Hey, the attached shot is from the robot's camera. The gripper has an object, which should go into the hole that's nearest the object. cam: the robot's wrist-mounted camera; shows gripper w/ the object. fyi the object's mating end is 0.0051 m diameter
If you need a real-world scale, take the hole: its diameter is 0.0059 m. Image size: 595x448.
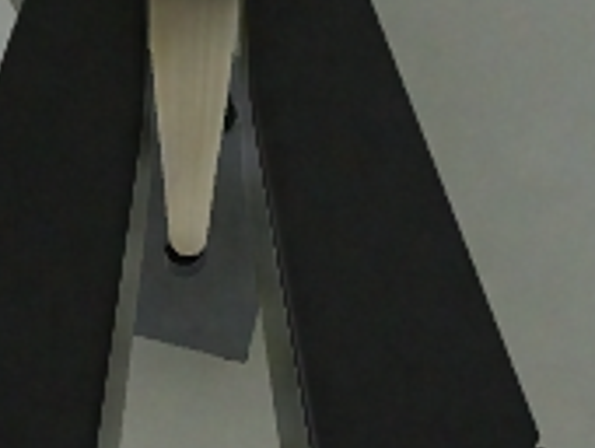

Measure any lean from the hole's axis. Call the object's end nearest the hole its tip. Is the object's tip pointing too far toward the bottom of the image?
Yes
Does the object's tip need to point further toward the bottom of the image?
No
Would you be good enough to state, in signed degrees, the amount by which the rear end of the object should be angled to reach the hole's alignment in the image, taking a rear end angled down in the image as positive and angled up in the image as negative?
+8°
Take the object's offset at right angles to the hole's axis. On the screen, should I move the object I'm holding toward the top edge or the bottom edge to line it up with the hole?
bottom
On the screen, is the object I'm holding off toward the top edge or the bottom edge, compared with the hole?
top
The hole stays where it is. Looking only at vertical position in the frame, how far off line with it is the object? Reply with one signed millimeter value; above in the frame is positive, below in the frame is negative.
+2.8 mm
